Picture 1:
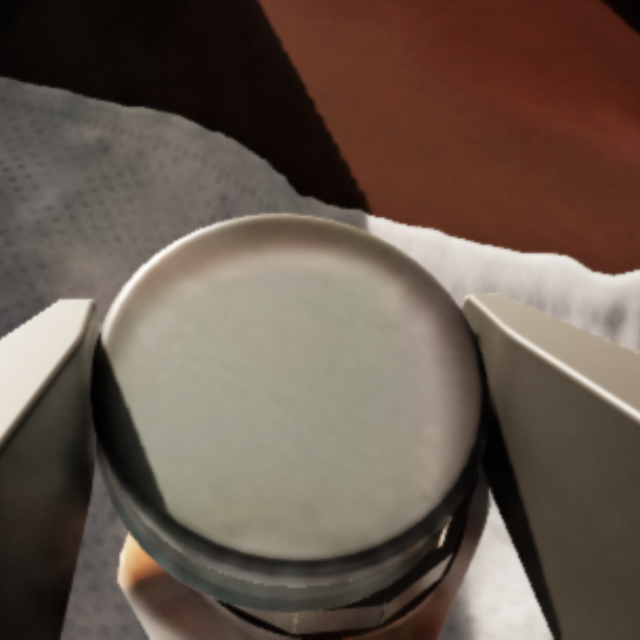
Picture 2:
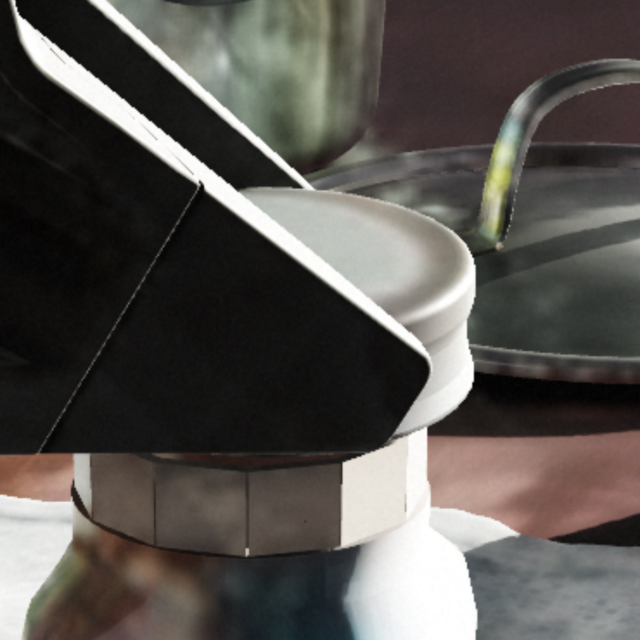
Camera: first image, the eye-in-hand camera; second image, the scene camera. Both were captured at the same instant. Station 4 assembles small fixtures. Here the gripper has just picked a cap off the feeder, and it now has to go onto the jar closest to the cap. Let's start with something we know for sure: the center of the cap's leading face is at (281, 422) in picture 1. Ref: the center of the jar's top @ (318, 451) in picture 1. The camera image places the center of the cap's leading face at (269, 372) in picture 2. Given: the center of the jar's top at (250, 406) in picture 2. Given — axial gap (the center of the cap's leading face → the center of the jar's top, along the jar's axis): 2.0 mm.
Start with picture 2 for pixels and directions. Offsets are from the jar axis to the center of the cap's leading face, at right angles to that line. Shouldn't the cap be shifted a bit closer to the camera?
Yes
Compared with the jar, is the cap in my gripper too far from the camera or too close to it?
It's too far from the camera.
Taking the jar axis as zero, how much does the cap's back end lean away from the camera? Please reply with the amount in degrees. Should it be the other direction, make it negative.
-4
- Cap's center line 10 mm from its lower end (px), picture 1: (289, 383)
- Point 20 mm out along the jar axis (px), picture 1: (329, 368)
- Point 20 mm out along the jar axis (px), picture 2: (249, 214)
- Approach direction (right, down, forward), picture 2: [-0.01, 0.90, 0.43]
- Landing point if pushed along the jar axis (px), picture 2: (269, 390)
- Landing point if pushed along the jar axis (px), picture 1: (281, 429)
